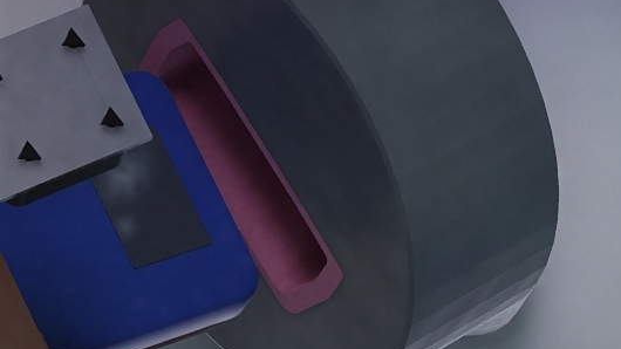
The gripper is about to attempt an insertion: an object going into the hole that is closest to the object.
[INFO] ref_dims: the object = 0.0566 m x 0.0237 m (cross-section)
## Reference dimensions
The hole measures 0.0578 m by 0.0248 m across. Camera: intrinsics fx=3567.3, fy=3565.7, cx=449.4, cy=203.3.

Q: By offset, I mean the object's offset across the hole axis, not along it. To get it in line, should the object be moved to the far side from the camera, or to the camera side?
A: To the camera side, 4 mm.

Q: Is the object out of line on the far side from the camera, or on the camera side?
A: On the far side from the camera, 4 mm.

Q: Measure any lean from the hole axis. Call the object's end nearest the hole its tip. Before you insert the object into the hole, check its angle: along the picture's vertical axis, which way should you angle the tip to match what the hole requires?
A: Up

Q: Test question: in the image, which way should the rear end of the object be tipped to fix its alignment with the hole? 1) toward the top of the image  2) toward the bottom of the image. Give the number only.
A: 2

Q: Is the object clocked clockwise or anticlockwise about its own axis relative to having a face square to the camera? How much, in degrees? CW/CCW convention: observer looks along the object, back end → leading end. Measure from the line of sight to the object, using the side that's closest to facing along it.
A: 15° anticlockwise

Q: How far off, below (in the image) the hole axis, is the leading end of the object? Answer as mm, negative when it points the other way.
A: 1

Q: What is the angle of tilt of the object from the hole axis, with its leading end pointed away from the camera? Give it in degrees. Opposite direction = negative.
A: 6

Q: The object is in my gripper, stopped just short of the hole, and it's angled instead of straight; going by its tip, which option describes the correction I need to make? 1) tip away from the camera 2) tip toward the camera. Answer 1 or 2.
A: 2

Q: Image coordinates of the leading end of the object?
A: [194, 196]

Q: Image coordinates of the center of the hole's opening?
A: [237, 170]

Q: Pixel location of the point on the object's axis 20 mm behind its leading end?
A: [119, 219]

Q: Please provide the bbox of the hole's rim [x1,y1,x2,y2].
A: [154, 41, 325, 292]

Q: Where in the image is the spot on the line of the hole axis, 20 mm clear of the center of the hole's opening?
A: [164, 208]

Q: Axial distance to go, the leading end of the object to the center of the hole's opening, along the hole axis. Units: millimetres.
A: 10 mm

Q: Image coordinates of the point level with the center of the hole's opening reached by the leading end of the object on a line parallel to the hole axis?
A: [229, 177]

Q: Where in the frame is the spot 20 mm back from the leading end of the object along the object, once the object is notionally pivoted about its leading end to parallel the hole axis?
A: [120, 235]

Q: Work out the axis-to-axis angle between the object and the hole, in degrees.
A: 10
